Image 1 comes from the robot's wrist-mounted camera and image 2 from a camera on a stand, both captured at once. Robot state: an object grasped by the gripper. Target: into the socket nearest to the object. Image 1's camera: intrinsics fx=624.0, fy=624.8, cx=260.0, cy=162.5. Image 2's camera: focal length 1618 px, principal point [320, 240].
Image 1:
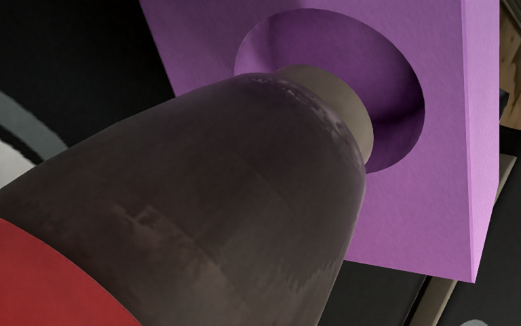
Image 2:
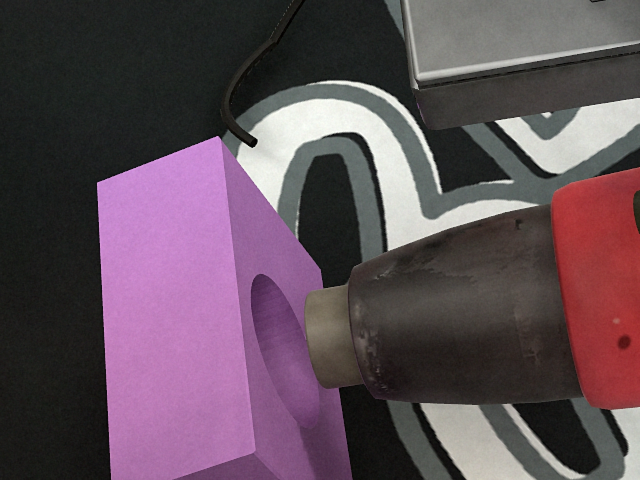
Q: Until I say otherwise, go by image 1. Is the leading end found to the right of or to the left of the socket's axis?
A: right

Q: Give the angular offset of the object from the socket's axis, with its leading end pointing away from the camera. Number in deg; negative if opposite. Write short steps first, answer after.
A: If it were straight, the object would be seen about 44° from end-on
It's seen about 43° from end-on
Its tail end leans 44 - 43 = 1° nearer to the camera, so its leading end points further from the camera
Final answer: 1

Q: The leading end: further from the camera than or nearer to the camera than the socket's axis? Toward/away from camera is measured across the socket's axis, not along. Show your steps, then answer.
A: Image 1: leading end at [315, 121], socket at [324, 99]
Image 2: leading end at [317, 340], socket at [286, 350]
Let g be the gap along the axis, d the offset away from image 1's camera, and s the offset to the right in image 1
s ≈ 0.9 mm
In image 1 it looks 5.8 mm out along the axis: 0.67 g + 0.75 d = 5.8
In image 2 it looks 10.6 mm out along the axis: 0.96 g + 0.27 d - 0.1 s = 10.6
Solving: g = 12.0 mm, d = -3.0 mm
Final answer: nearer

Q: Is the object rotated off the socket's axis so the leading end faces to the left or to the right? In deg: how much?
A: 10° right

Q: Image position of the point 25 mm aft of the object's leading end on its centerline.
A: [260, 177]

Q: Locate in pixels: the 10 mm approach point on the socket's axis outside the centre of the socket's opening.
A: [310, 122]

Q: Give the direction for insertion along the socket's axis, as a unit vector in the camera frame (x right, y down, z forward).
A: [0.41, -0.64, 0.65]

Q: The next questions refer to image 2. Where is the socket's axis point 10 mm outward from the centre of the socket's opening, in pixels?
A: [314, 340]

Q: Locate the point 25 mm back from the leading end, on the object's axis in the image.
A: [393, 327]

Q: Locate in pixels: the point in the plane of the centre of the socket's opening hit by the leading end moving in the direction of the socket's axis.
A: [283, 351]

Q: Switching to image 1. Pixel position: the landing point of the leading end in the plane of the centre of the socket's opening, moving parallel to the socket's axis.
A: [331, 93]

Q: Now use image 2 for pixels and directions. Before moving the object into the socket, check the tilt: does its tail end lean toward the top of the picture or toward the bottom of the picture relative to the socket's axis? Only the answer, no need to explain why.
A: down

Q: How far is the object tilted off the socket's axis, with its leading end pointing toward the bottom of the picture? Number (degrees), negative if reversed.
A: -10
